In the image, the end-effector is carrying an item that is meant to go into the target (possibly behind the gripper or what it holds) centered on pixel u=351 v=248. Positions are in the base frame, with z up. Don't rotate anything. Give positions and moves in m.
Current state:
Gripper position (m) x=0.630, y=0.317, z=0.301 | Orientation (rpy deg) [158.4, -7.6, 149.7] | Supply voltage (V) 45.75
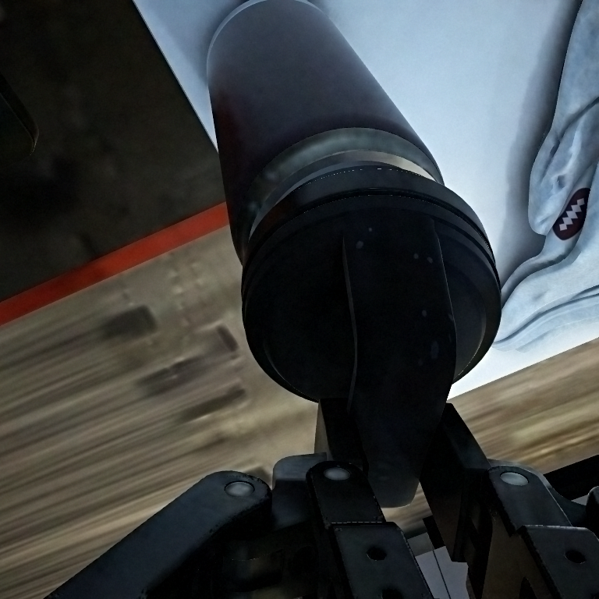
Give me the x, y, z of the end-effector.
x=0.630, y=0.317, z=0.301

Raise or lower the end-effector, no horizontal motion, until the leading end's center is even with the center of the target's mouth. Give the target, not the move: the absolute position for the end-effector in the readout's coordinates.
x=0.630, y=0.317, z=0.274
